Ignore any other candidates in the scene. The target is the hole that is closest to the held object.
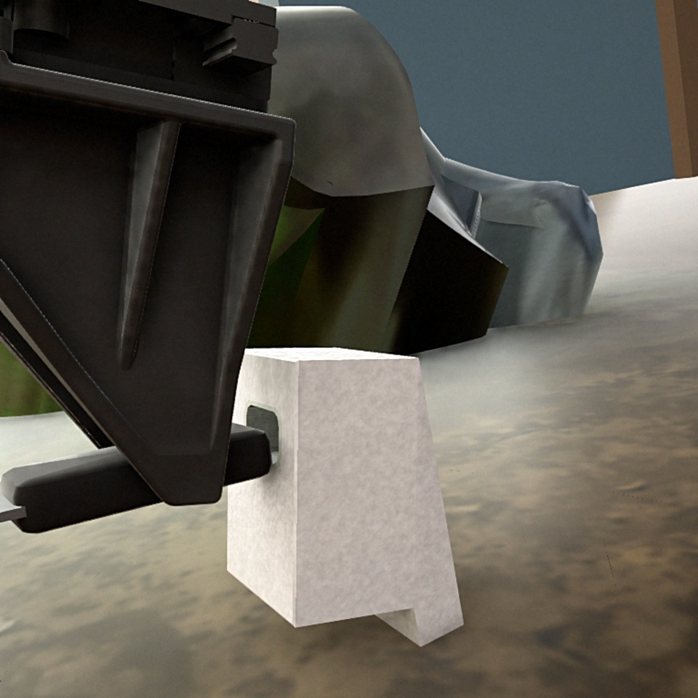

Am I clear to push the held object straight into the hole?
Not yet. Tilt the held object's tail end 8.4° up in the image and 4.2° away from the camera, pivoting on its leading end. Shift the held object 0.29 cm up in the image and 0.14 cm away from the camera. Then guide it straight in.
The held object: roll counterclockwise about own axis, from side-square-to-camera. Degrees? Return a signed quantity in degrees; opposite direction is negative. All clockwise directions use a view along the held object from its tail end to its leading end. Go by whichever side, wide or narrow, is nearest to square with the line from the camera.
-14.2
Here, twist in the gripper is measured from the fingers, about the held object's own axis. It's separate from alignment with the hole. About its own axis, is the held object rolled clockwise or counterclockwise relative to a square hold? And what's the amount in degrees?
counterclockwise, 1.0°
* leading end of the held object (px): [257, 446]
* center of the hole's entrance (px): [261, 433]
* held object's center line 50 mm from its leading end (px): [38, 496]
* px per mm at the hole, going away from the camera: 1.6
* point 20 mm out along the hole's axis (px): [178, 438]
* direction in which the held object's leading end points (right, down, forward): [0.84, -0.15, 0.53]
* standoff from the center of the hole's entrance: 0.18 cm
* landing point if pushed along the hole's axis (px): [264, 445]
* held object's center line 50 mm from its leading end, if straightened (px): [31, 460]
